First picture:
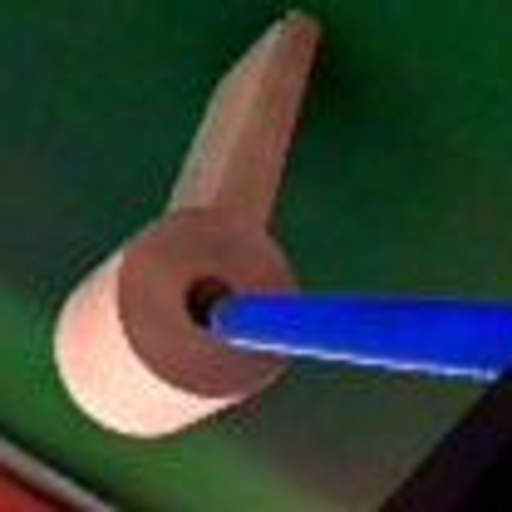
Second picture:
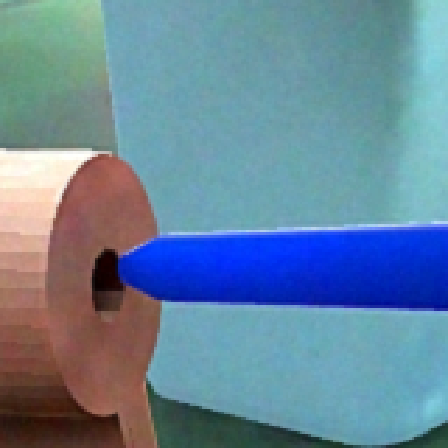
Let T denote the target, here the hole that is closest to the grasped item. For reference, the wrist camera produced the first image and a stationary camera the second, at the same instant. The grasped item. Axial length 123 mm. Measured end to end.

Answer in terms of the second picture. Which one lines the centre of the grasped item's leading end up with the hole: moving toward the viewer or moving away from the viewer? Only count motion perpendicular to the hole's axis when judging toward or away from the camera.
Away
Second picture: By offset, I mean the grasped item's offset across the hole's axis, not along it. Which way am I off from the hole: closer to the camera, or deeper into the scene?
Closer to the camera.
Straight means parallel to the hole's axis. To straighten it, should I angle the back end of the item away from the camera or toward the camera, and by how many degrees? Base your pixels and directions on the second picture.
Away from the camera, 18 degrees
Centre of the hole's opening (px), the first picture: (211, 302)
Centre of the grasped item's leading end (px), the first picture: (220, 316)
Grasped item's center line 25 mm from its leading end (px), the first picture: (328, 325)
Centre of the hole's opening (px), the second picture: (108, 285)
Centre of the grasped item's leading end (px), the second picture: (128, 268)
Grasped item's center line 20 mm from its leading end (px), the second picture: (288, 267)
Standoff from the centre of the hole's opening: 3.1 mm
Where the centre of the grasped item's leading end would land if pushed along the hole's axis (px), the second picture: (99, 267)
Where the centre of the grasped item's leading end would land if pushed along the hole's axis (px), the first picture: (212, 322)
